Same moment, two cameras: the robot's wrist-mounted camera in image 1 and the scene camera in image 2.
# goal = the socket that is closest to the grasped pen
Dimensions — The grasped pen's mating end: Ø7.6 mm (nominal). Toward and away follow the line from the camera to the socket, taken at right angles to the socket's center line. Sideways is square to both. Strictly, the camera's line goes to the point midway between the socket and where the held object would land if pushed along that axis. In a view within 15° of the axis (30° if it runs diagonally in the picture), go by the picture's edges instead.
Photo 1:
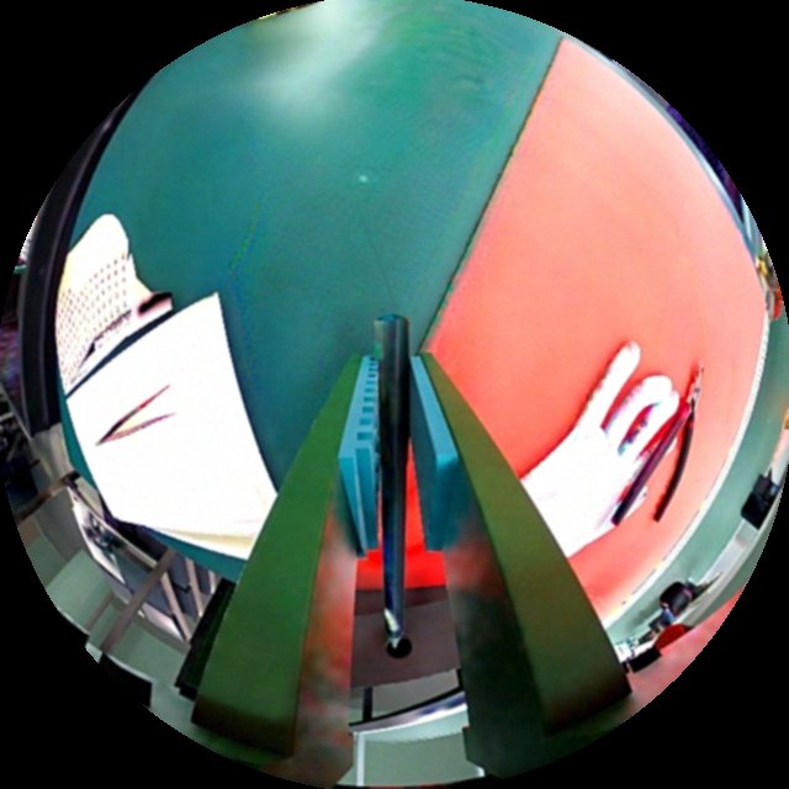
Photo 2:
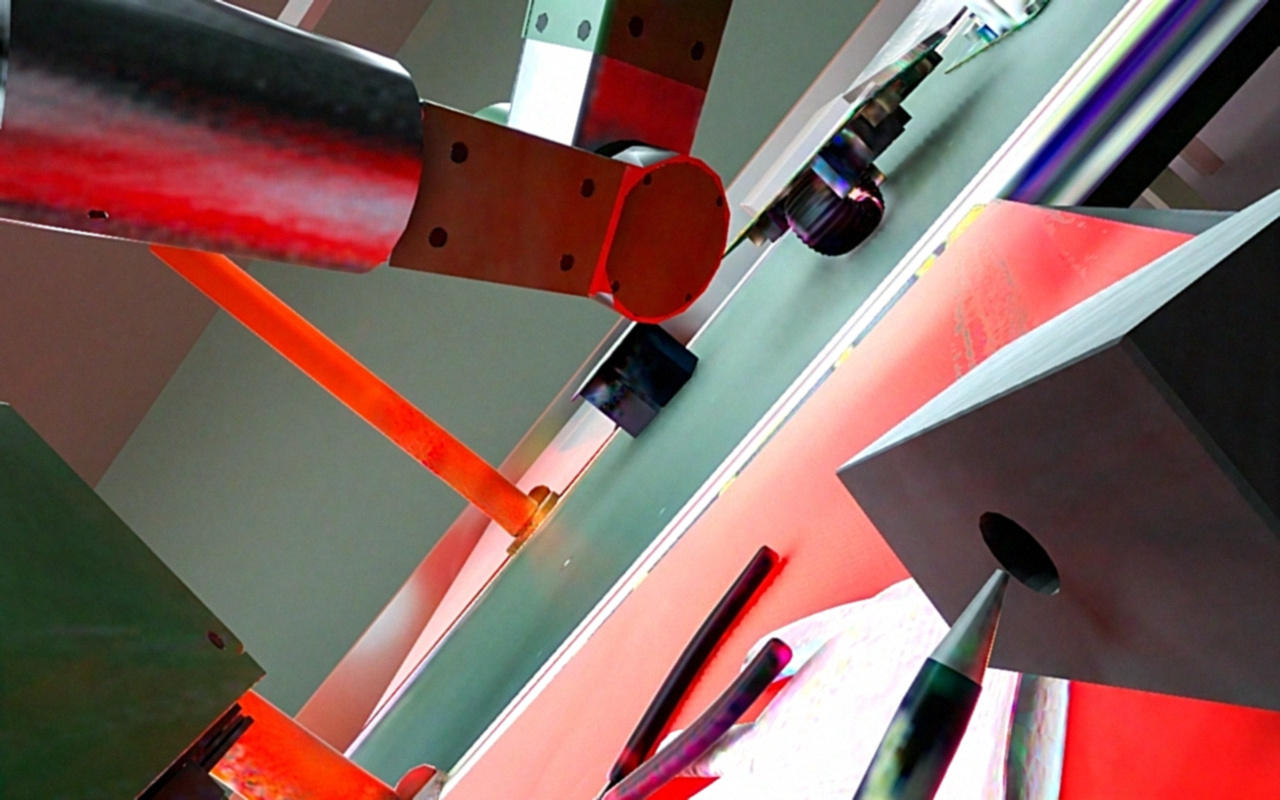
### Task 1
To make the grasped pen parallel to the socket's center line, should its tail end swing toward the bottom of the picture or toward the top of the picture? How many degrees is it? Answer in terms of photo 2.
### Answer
up, 23 degrees
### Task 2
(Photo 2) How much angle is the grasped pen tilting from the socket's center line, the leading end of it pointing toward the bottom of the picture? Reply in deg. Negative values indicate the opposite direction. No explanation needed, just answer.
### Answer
-23
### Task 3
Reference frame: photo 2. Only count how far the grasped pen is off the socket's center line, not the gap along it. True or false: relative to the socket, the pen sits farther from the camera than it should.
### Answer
False
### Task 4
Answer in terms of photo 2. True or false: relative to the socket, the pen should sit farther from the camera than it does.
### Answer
True
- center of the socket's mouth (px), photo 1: [398, 646]
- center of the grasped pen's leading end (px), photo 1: [394, 646]
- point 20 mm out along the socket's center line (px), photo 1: [399, 643]
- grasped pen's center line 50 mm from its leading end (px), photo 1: [394, 583]
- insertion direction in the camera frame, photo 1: [0.01, 0.84, 0.55]
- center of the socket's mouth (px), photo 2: [1018, 553]
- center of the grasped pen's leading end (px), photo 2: [1003, 572]
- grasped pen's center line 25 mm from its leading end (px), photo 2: [914, 753]
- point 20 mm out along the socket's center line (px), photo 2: [902, 646]
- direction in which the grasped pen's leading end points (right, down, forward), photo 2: [0.50, -0.85, 0.16]
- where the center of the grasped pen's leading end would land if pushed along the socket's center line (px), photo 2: [1026, 553]
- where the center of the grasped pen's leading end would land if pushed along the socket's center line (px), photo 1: [394, 647]
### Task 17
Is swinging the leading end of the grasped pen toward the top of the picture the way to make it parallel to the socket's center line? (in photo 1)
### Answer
yes
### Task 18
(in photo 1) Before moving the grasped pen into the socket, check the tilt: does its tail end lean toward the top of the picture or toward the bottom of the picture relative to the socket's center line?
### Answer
up
